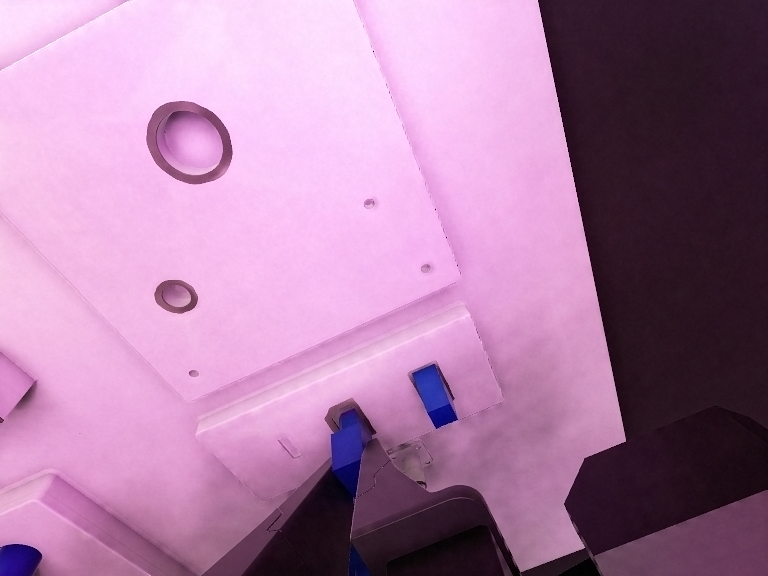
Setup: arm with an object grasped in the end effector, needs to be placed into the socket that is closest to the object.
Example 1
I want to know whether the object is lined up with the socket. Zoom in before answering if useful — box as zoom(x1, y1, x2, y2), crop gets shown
zoom(300, 370, 420, 490)
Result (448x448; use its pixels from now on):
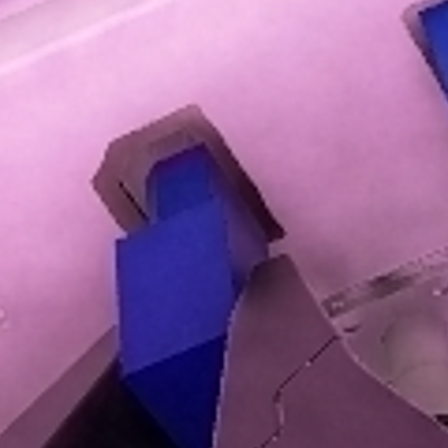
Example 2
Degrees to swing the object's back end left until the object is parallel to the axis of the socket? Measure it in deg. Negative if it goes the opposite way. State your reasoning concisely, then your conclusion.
Leading end at (202, 203)
20 mm back along its center line: (220, 356)
If it were straight, that would be at (219, 356)
The difference has a component of 1.0 px right
At about 10.17 px/mm, that's 1.0 / 10.17 = 0.1 mm
Its back end leans asin(0.1 / 20) = 0° that way
Answer: 0
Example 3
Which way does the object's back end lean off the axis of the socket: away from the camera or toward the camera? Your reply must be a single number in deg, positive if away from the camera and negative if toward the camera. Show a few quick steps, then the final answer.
Leading end at (202, 203)
20 mm back along its center line: (220, 356)
If it were straight, that would be at (219, 356)
The difference has a component of 0.1 px toward the camera
At about 6.74 px/mm, that's 0.1 / 6.74 = 0.0 mm
Its back end leans asin(0.0 / 20) = 0° that way
Answer: 0
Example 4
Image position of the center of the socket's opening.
(182, 197)
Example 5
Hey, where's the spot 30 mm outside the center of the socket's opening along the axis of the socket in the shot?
(204, 439)
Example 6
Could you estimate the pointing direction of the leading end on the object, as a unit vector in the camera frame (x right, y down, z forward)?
[-0.14, -0.49, 0.86]
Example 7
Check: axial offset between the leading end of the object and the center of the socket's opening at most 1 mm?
Yes
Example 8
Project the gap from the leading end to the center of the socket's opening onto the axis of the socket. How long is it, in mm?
0.7 mm
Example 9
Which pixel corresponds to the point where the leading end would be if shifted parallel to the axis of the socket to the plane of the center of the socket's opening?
(202, 198)
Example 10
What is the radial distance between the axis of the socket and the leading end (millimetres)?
2.2 mm
